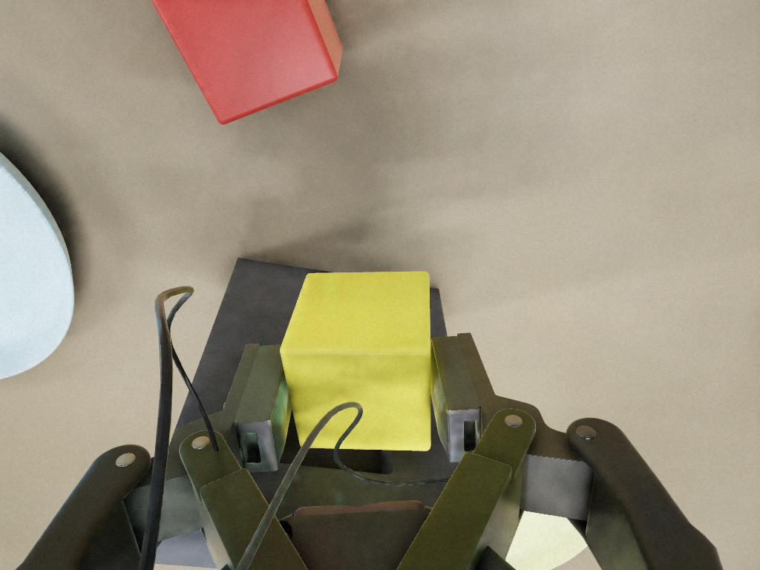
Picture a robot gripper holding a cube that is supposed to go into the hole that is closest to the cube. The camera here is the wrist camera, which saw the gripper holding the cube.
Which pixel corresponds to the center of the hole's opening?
(327, 412)
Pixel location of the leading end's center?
(370, 403)
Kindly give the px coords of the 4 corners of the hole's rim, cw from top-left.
(272, 358), (388, 373), (392, 475), (251, 460)
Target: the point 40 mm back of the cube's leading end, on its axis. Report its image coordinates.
(362, 326)
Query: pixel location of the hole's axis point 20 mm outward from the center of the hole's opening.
(335, 379)
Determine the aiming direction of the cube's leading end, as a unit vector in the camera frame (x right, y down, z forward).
[0.06, 0.83, 0.55]
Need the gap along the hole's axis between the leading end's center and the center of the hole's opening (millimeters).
8.0 mm
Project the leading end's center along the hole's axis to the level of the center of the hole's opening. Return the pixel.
(366, 416)
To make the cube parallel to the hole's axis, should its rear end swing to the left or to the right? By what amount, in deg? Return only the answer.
right, 15°
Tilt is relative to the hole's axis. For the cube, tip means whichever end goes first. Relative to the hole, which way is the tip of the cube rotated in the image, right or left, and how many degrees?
Right, 15 degrees
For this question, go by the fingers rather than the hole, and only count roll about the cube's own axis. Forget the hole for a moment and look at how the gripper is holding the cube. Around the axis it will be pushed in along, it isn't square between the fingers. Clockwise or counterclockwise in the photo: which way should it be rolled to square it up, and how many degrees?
counterclockwise, 6 degrees
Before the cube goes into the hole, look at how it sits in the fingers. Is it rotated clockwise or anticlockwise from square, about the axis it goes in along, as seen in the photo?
It's rotated clockwise from square.
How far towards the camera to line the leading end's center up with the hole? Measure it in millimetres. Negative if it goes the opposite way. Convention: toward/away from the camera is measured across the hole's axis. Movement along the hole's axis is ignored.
2.9
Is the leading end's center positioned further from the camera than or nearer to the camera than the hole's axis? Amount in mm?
further, 2.9 mm
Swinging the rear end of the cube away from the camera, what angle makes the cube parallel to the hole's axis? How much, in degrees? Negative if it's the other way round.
-1
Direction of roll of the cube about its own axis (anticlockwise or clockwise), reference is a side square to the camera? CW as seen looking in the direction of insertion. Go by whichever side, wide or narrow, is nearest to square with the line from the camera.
clockwise
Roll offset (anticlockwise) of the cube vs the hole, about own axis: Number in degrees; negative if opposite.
-5
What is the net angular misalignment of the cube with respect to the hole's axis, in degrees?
15°
